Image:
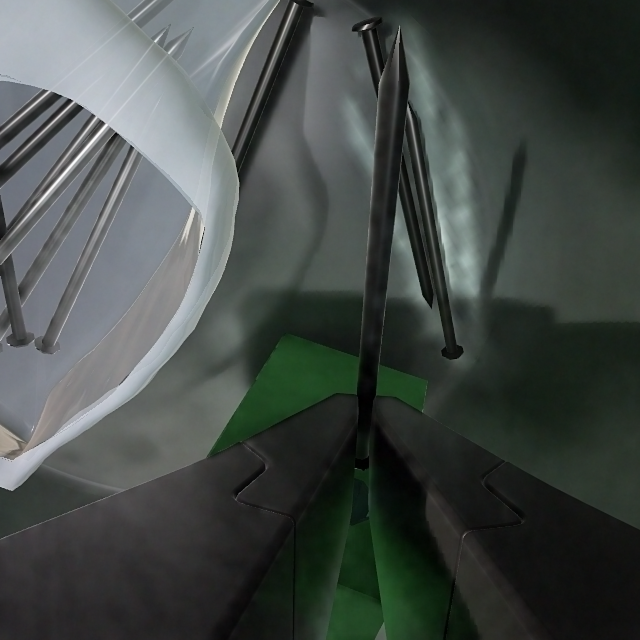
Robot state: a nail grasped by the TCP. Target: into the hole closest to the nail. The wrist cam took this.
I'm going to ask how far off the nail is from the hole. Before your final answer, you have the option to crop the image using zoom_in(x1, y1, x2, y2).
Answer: zoom_in(230, 330, 460, 560)
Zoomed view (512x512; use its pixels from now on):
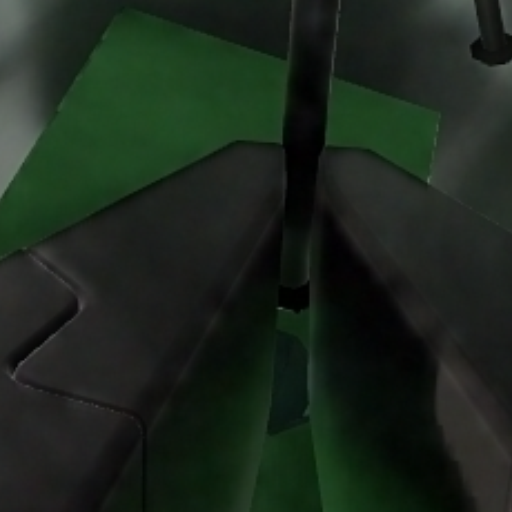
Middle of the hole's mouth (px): (260, 374)
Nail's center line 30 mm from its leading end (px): (313, 39)
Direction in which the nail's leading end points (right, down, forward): [0.00, 0.73, 0.68]
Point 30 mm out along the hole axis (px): (350, 127)
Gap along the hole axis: 12.2 mm
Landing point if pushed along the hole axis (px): (257, 373)
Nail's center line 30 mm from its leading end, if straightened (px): (393, 0)
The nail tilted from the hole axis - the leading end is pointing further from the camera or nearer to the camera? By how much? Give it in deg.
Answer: Further, 13°
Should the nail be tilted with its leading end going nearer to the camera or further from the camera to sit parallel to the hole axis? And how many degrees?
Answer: Nearer, 13°
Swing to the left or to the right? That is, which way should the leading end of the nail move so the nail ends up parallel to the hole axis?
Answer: Left
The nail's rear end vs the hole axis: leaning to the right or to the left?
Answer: Left
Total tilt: 15°
